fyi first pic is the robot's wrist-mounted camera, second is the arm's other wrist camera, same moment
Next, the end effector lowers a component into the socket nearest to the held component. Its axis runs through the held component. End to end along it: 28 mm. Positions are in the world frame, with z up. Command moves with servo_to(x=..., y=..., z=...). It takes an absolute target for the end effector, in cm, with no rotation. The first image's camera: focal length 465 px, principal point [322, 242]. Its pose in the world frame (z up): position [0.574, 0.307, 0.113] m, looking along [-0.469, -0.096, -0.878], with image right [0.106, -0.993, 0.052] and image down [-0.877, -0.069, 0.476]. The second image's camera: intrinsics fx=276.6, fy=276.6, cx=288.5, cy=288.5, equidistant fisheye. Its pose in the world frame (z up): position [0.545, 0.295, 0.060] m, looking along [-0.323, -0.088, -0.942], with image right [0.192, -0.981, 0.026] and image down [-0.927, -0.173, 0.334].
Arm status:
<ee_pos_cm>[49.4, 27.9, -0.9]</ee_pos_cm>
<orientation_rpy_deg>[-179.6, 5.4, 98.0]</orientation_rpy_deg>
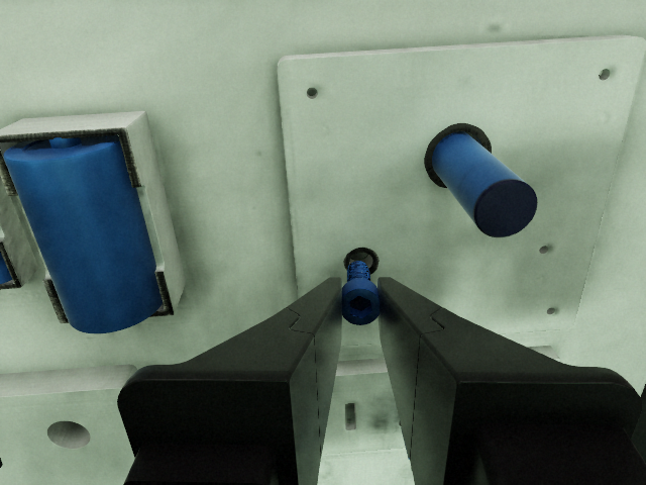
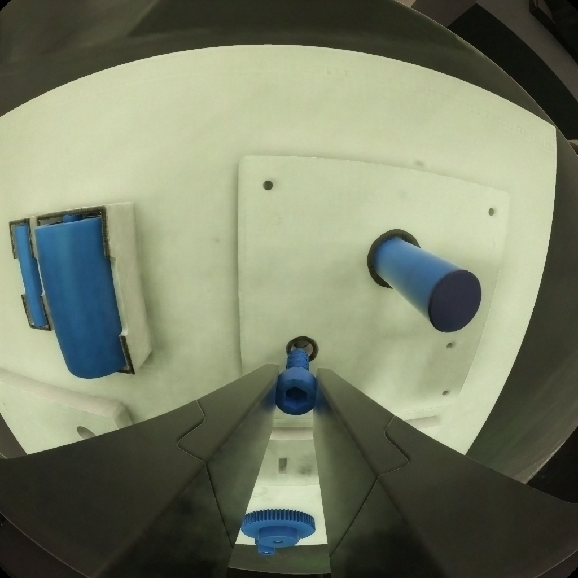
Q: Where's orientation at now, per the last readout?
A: [-179.6, 5.4, 98.0]

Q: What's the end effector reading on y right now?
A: 27.9 cm
